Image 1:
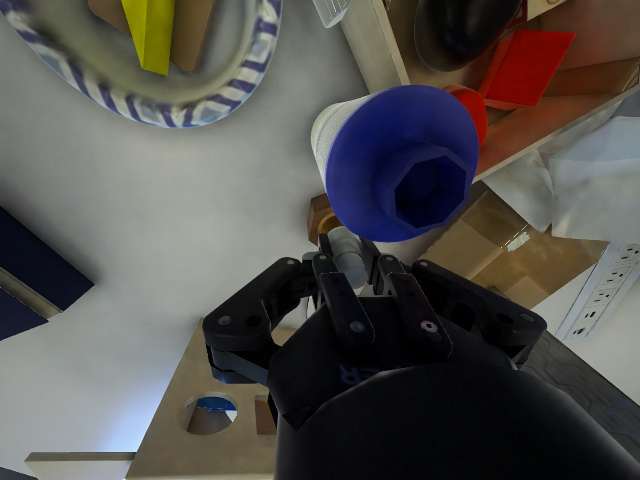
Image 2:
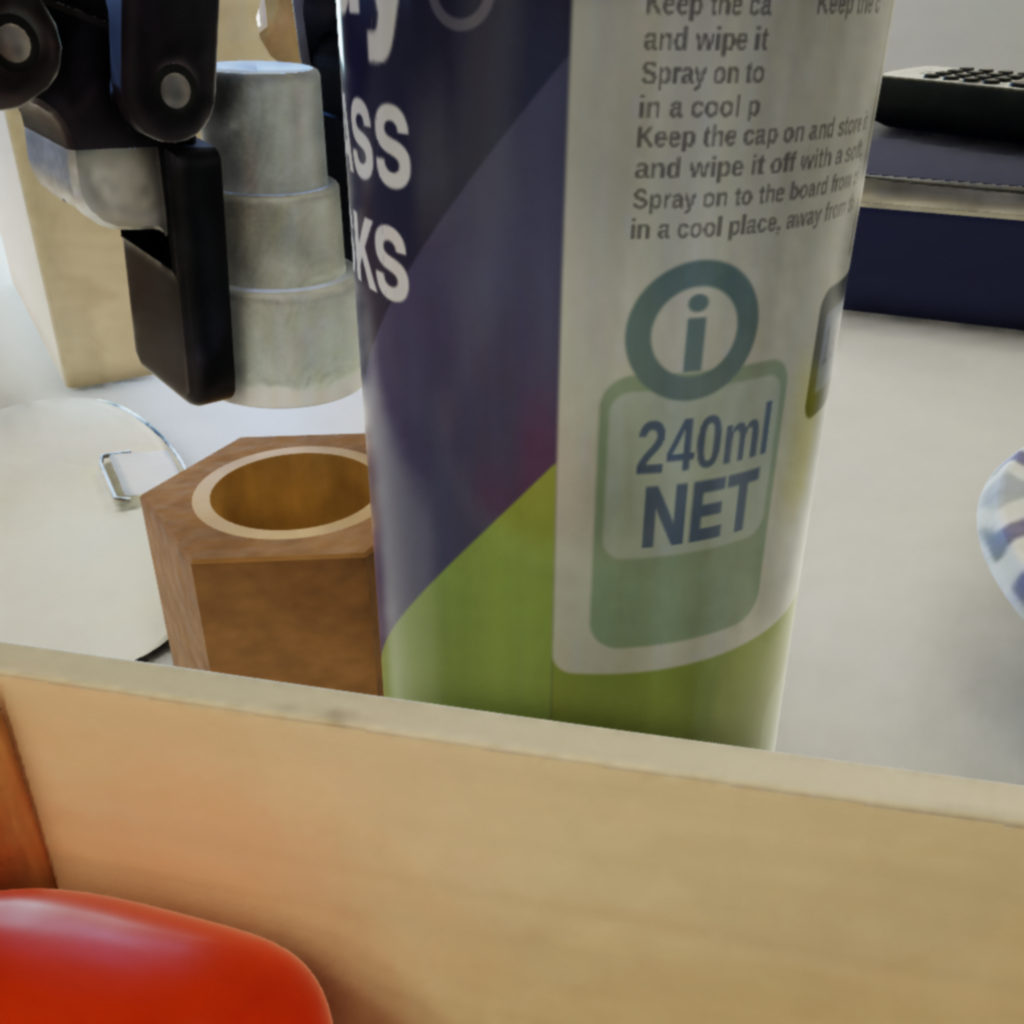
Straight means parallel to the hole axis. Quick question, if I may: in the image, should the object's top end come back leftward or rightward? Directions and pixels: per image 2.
It should come back 2.4° leftward.
